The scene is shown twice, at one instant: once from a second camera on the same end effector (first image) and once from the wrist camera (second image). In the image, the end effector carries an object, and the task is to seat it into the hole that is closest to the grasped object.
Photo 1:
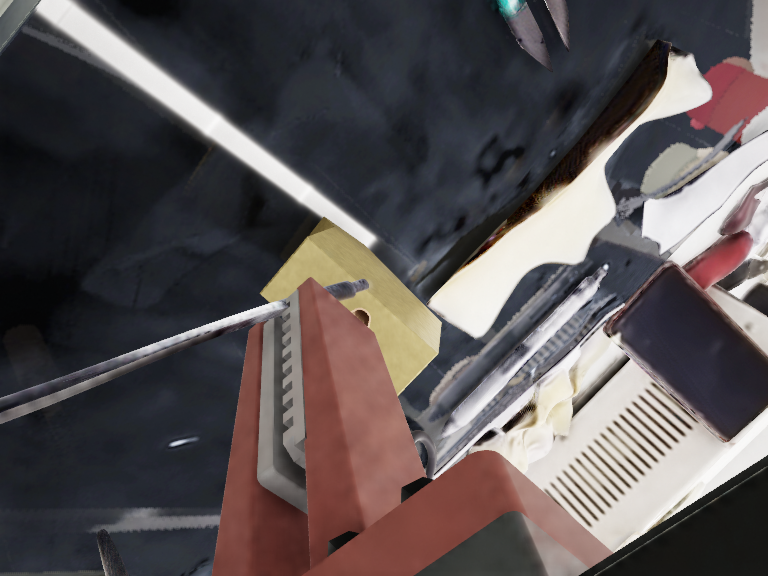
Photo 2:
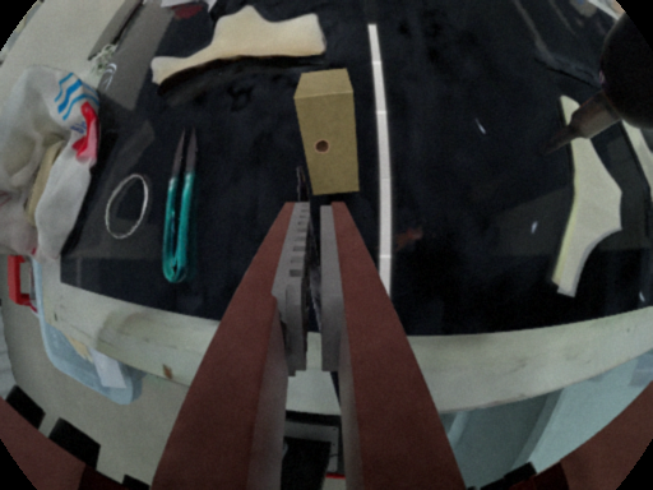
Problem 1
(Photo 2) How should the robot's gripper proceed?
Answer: Swing the object's rear end 11 deg left and 10 deg towards the camera, pivoting on its leading end. Shift the object 8.0 mm right and 7.3 mm towards the camera. Then guide it straight in.
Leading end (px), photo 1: [365, 283]
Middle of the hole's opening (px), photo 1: [359, 319]
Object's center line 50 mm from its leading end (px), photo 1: [251, 322]
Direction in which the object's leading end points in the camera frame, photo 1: [0.37, -0.14, 0.92]
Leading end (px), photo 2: [299, 167]
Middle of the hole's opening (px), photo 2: [322, 146]
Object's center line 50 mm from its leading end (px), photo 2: [321, 294]
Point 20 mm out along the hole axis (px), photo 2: [321, 176]
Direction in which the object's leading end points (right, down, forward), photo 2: [-0.18, -0.87, 0.46]
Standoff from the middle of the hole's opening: 5.4 mm
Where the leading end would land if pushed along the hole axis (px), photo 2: [300, 160]
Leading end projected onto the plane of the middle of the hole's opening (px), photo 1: [368, 280]
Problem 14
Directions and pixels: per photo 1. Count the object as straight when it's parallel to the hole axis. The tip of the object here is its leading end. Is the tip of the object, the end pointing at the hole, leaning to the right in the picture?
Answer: Yes
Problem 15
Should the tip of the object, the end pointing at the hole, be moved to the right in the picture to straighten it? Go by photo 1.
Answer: No
